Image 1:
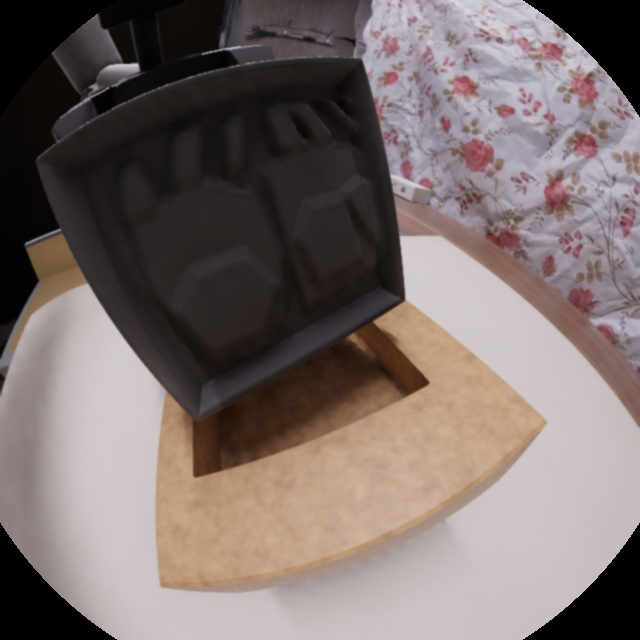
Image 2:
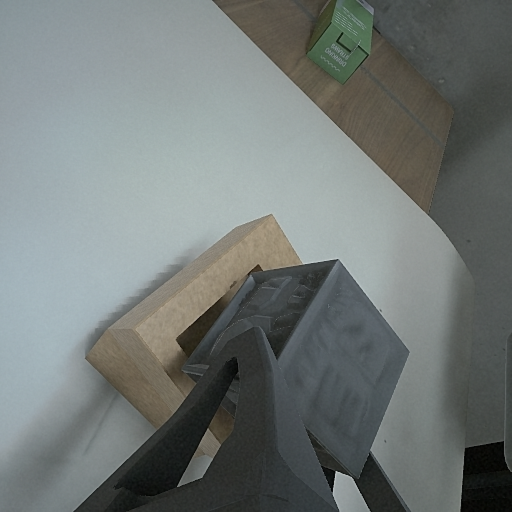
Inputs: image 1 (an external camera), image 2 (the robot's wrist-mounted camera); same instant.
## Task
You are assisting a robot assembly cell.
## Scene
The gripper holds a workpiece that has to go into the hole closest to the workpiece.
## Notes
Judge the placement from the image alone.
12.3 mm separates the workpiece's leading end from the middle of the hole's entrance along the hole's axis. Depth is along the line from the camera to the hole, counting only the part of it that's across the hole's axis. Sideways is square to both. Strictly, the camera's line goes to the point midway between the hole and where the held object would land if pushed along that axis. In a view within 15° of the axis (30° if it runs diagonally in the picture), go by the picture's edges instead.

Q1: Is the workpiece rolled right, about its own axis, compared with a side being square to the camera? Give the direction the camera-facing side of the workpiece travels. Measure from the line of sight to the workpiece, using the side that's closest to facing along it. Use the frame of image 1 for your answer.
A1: yes

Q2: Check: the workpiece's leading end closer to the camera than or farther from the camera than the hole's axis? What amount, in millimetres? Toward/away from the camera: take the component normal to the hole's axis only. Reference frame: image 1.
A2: 7.4 mm farther

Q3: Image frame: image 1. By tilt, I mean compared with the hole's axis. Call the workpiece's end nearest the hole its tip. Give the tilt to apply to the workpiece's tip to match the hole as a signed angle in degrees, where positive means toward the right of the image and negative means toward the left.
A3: -2°

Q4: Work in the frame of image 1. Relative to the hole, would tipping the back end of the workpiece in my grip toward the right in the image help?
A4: Yes

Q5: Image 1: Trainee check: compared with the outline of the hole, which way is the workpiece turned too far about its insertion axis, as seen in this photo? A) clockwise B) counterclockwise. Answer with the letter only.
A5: B

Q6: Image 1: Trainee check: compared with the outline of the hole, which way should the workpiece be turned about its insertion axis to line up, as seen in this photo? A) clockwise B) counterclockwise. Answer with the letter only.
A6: A
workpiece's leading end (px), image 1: (267, 309)
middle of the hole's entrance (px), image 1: (282, 357)
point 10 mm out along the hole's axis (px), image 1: (271, 330)
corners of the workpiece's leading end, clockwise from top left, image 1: (181, 315), (306, 252), (406, 301), (197, 424)
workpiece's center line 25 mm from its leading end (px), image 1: (233, 227)
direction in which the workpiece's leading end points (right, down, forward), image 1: [0.24, 0.78, 0.58]
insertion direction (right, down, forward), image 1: [0.22, 0.80, 0.56]
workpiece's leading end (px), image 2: (256, 356)
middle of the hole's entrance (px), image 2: (252, 345)
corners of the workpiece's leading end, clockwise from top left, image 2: (250, 272), (316, 345), (262, 443), (179, 369)
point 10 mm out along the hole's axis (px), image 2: (264, 346)
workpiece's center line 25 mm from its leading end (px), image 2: (293, 360)
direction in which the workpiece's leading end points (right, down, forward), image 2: [-0.60, 0.13, 0.79]
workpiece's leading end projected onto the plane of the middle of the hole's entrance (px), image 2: (241, 354)
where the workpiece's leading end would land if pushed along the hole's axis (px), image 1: (280, 341)
